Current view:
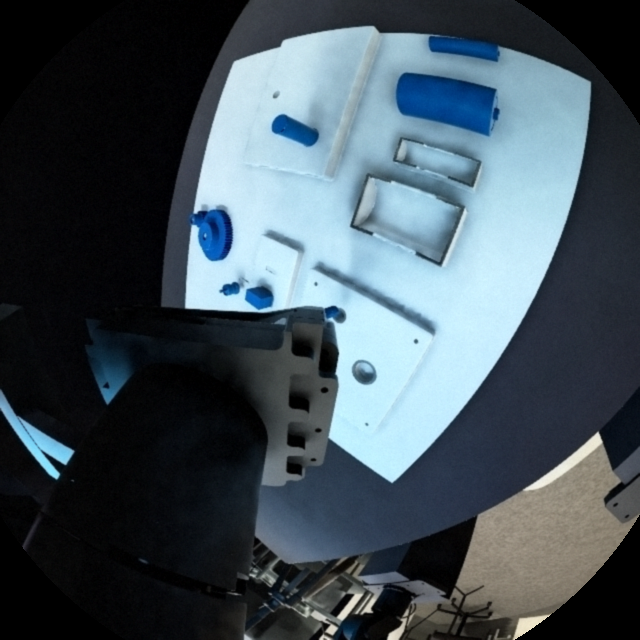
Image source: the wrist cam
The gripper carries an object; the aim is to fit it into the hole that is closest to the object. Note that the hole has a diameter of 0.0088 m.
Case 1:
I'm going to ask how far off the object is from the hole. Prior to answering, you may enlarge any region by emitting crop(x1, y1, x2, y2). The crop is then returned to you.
crop(270, 250, 370, 350)
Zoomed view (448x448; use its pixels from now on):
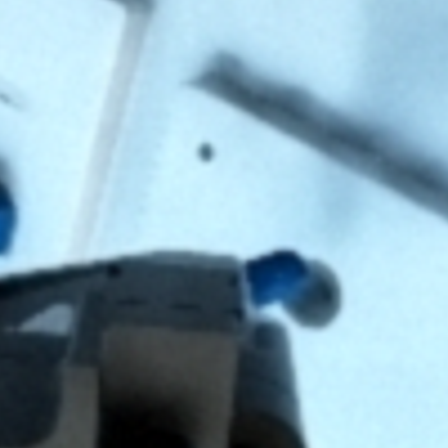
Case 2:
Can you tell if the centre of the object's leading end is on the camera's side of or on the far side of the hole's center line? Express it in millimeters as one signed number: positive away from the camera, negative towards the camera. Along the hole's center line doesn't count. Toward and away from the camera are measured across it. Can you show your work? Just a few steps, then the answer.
Leading end at x=289, y=272, hole at x=310, y=293
Gap along the axis ≈ 10.9 mm
Pushed straight in, it lands at x=323, y=258
Its miss has a component of 26.1 px towards the camera
Scale that way ≈ 4.82 px/mm
Offset = 26.1 / 4.82 = 5.4 mm
Final answer: -5.4
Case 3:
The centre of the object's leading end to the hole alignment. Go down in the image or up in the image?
down
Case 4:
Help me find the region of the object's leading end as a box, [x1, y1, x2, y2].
[271, 248, 308, 295]
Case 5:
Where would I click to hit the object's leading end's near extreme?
x=306, y=264
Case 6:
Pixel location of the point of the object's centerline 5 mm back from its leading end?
x=269, y=279
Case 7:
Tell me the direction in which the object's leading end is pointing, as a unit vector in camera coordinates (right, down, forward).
[0.67, -0.25, 0.69]
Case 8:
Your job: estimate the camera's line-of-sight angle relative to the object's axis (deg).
42 deg
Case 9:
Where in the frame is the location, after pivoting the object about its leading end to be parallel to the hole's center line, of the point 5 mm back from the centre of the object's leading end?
x=272, y=278
